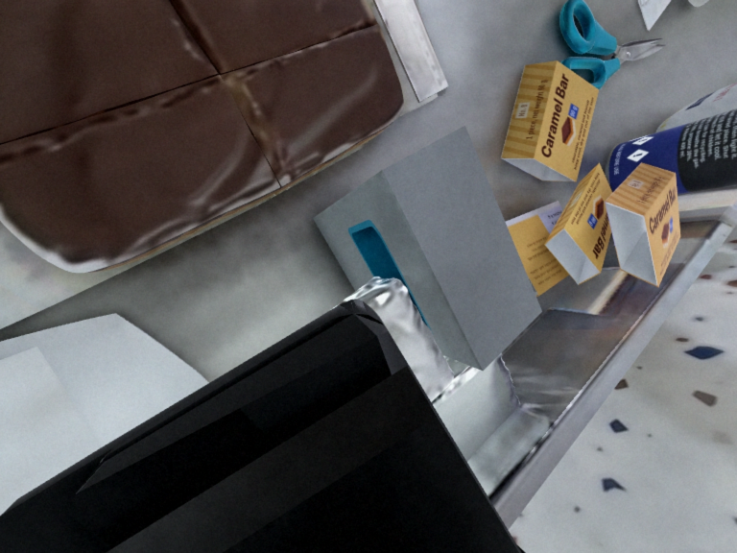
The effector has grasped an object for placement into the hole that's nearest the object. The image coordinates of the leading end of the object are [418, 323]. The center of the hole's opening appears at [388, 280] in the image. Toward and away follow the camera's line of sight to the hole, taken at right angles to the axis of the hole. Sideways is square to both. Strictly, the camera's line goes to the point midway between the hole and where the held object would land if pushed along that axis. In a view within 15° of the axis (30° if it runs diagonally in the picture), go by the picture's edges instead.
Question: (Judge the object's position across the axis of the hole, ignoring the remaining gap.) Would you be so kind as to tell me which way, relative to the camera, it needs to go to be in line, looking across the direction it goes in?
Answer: Away from the camera
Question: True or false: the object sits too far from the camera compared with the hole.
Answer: False
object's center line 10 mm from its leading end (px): [402, 337]
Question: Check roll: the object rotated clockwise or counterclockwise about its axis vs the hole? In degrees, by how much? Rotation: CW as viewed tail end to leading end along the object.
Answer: clockwise, 1°
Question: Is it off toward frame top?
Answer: No
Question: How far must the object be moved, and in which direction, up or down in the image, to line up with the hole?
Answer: 25 mm up
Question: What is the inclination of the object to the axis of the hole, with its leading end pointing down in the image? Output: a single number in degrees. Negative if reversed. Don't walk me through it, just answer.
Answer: 0
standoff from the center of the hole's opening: 5 mm
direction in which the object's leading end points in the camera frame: [0.78, -0.55, 0.31]
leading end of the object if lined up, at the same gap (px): [381, 286]
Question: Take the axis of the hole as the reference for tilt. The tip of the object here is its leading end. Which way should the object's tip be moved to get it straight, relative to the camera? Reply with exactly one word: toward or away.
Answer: away
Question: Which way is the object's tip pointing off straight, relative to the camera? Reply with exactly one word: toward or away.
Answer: toward
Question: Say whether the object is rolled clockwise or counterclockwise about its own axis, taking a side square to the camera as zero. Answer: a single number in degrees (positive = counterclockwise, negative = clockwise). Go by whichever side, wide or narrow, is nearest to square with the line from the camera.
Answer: -30
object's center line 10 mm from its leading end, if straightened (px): [402, 336]
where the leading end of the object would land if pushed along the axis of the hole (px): [425, 317]
